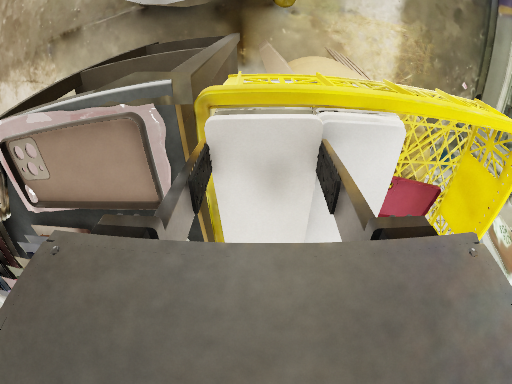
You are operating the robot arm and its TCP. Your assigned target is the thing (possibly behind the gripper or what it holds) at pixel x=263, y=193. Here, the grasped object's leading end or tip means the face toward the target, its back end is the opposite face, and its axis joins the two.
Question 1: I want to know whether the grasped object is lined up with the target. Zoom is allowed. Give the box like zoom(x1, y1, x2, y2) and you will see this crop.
zoom(50, 50, 350, 350)
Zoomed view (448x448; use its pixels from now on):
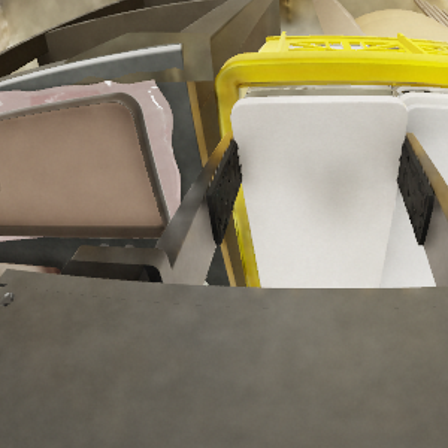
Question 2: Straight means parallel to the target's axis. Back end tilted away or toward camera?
away
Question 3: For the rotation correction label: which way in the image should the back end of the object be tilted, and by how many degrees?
Right, 2°
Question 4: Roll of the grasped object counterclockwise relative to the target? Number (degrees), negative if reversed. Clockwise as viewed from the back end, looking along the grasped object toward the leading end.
1
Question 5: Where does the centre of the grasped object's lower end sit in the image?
(319, 231)
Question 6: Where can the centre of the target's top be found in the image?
(319, 213)
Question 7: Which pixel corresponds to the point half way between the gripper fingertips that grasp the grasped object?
(319, 154)
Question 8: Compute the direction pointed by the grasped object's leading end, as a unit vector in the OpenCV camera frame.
[0.02, -0.68, 0.73]
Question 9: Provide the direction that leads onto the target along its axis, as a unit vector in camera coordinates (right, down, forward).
[-0.01, -0.63, 0.78]
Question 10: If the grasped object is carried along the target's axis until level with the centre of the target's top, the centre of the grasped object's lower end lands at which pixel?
(318, 211)
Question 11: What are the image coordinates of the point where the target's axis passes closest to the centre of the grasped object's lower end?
(320, 233)
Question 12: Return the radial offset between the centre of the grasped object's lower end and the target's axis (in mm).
1.6 mm
